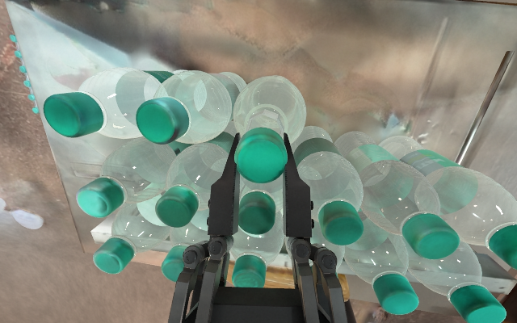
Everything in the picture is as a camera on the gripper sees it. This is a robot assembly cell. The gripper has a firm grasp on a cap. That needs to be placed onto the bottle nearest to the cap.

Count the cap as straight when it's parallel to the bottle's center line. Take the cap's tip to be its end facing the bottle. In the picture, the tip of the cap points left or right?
left
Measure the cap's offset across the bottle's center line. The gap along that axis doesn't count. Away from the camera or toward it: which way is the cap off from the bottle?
away
